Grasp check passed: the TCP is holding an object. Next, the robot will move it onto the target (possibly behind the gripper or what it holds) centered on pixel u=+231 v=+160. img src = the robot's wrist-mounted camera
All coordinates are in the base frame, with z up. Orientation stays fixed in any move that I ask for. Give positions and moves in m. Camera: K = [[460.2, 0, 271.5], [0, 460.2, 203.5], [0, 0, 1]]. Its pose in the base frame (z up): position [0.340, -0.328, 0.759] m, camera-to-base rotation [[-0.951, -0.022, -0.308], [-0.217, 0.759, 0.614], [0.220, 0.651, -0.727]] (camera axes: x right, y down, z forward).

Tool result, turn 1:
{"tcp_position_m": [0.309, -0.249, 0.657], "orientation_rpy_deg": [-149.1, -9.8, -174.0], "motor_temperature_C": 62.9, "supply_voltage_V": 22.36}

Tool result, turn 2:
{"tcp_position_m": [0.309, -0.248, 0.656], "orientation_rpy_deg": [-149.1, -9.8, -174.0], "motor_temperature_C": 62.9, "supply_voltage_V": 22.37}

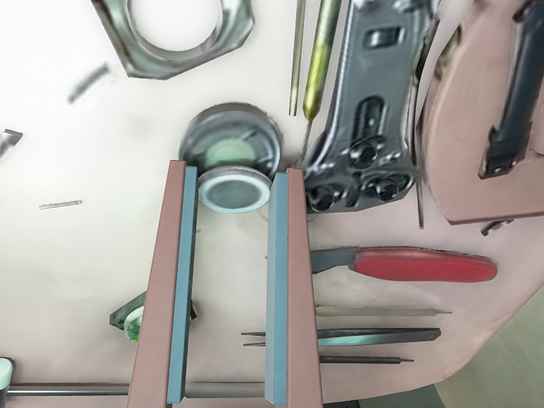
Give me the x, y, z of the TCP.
[0.309, -0.248, 0.656]

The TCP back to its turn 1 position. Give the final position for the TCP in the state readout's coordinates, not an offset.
[0.309, -0.249, 0.657]
